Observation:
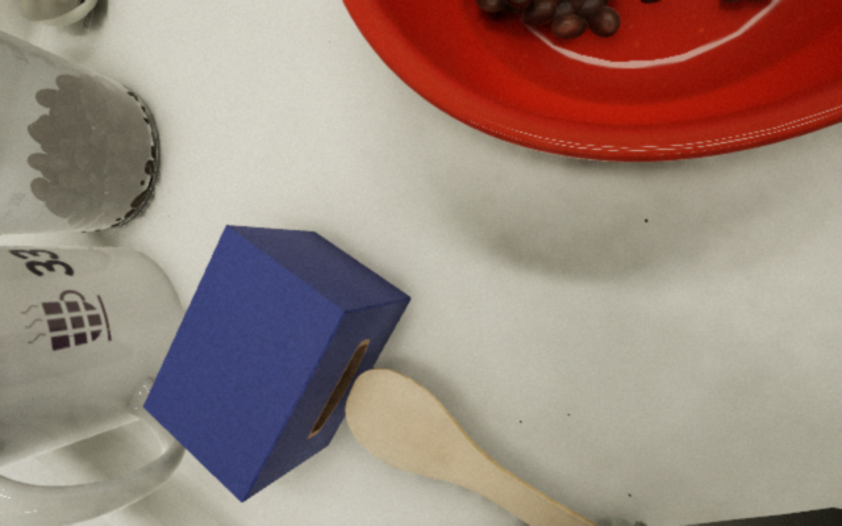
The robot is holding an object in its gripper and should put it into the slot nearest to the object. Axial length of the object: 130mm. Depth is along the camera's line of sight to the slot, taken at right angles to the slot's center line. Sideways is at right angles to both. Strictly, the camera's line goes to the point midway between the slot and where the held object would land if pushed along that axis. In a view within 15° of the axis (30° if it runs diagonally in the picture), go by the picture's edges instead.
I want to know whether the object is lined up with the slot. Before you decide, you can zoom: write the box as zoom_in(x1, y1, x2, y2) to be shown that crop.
zoom_in(200, 166, 560, 526)
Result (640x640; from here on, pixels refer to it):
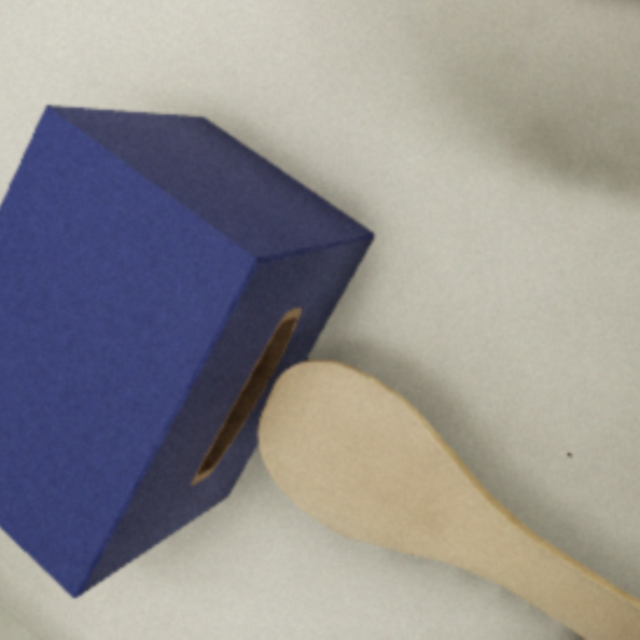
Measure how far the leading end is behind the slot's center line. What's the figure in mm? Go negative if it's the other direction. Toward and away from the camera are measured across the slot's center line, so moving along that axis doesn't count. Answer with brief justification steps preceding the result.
Leading end at [269, 397], slot at [250, 395]
Gap along the axis ≈ 2.0 mm
Pushed straight in, it lands at [261, 391]
Its miss has a component of 6.3 px away from the viewer
Scale that way ≈ 1.51 px/mm
Offset = 6.3 / 1.51 = 4.2 mm
Final answer: 4.2
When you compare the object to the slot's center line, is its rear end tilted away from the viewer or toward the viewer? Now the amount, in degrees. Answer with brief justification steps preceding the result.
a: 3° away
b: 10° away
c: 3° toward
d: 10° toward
If it were straight, the object would be seen about 74° from end-on
It's seen about 71° from end-on
Its rear end leans 74 - 71 = 3° toward the viewer, so its leading end points away from the viewer
Final answer: c
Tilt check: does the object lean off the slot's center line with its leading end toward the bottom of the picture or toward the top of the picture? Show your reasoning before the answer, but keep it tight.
Leading end at [269, 397]
50 mm back along its center line: [498, 545]
If it were straight, that would be at [485, 569]
The difference has a component of 26.7 px toward the top of the picture
At about 6.0 px/mm, that's 26.7 / 6.0 = 4.4 mm
Its rear end leans asin(4.4 / 50) = 5° that way, so its leading end points toward the bottom of the picture
Final answer: Down
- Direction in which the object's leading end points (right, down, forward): [-0.84, -0.43, 0.33]
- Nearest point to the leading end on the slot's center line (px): [258, 401]
